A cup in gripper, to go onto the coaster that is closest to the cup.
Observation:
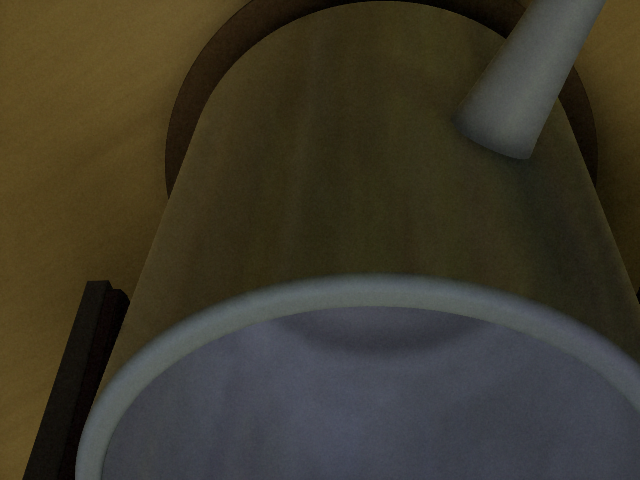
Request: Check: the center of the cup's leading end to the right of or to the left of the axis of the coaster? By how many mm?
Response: 0 mm
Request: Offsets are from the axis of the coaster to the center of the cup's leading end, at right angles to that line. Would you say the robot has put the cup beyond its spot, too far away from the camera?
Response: No
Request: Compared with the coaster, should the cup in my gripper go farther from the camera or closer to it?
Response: It should go farther from the camera.
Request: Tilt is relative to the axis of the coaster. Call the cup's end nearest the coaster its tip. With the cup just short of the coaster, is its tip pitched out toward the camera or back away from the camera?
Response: Out toward the camera
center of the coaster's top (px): [377, 186]
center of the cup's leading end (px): [379, 192]
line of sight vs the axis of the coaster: 23°
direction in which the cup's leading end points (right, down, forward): [0.07, -0.51, 0.85]
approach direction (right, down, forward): [0.06, -0.45, 0.89]
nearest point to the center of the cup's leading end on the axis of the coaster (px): [377, 196]
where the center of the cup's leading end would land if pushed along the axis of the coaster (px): [378, 183]
